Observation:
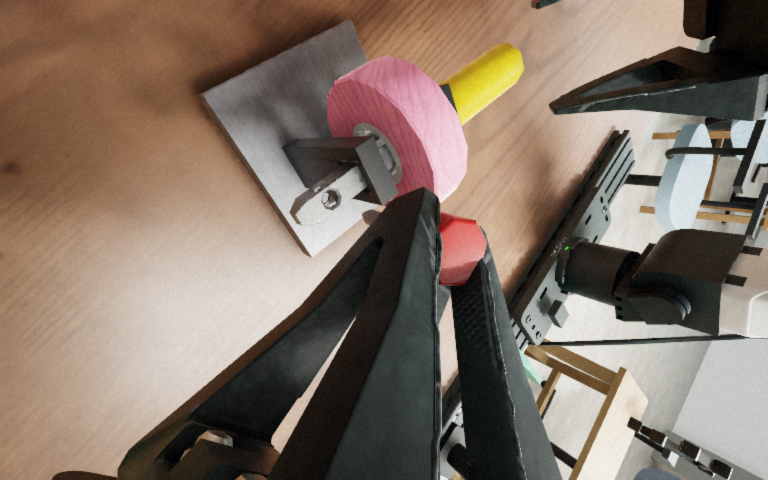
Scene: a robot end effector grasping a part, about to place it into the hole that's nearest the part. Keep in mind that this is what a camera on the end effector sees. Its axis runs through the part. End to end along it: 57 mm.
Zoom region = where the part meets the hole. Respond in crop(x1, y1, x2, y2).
crop(320, 150, 420, 250)
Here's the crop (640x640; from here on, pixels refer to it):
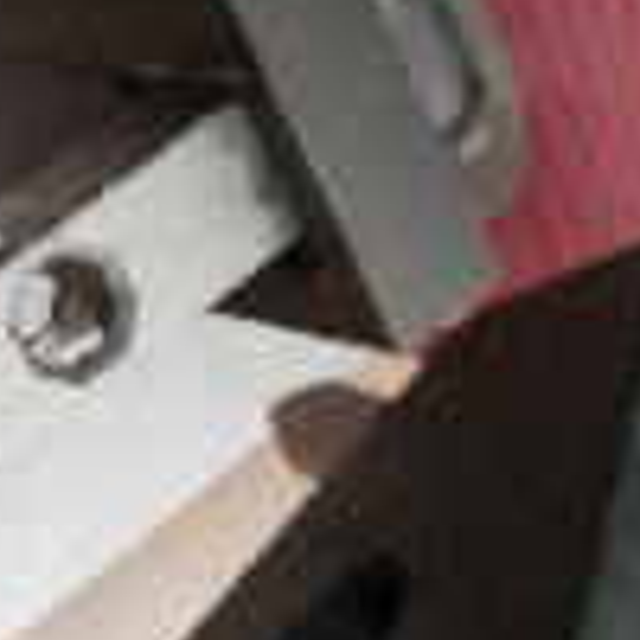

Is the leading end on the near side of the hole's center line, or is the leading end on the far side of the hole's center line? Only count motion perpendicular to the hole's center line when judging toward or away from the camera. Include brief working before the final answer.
Leading end at [287, 415], hole at [74, 313]
Gap along the axis ≈ 25.4 mm
Pushed straight in, it lands at [74, 354]
Its miss has a component of 10.9 px to the far side
Scale that way ≈ 13.73 px/mm
Offset = 10.9 / 13.73 = 0.8 mm
Final answer: Far side

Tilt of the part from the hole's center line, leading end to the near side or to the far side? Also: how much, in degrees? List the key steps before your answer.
Leading end at [287, 415]
10 mm back along its center line: [356, 443]
If it were straight, that would be at [391, 444]
The difference has a component of 31.9 px to the near side
At about 15.3 px/mm, that's 31.9 / 15.3 = 2.1 mm
Its back end leans asin(2.1 / 10) = 12° that way, so its leading end points to the far side
Final answer: 12° to the far side

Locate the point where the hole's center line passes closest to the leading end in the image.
[288, 367]
